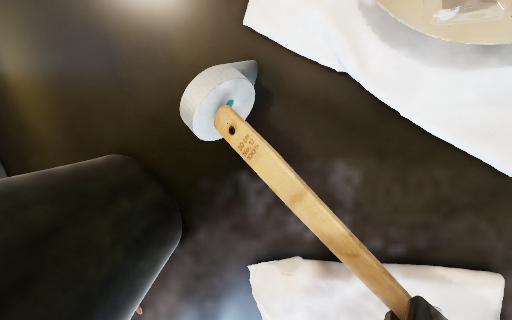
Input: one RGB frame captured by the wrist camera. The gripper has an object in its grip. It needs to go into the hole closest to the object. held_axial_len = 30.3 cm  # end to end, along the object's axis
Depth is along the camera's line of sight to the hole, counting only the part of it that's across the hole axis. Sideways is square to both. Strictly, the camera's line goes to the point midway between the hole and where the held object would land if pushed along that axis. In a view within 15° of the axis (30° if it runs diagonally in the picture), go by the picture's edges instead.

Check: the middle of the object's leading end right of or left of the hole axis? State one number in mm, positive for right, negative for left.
-5.0
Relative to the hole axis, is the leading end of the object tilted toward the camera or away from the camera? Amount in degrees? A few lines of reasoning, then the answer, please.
Leading end at (219, 113)
50 mm back along its center line: (260, 156)
If it were straight, that would be at (260, 155)
The difference has a component of 0.8 px away from the camera
At about 0.56 px/mm, that's 0.8 / 0.56 = 1.4 mm
Its rear end leans asin(1.4 / 50) = 2° that way, so its leading end points toward the camera
Answer: Toward, 2°
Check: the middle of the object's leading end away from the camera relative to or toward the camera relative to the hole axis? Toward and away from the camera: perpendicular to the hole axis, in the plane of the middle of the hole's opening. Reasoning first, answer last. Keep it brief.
Leading end at (219, 113), hole at (226, 111)
Gap along the axis ≈ 2.1 mm
Pushed straight in, it lands at (217, 111)
Its miss has a component of 6.1 px toward the camera
Scale that way ≈ 0.75 px/mm
Offset = 6.1 / 0.75 = 8.1 mm
Answer: Toward
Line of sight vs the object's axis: 56°
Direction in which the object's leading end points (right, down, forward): [-0.64, -0.67, 0.37]
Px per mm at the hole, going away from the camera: 0.7
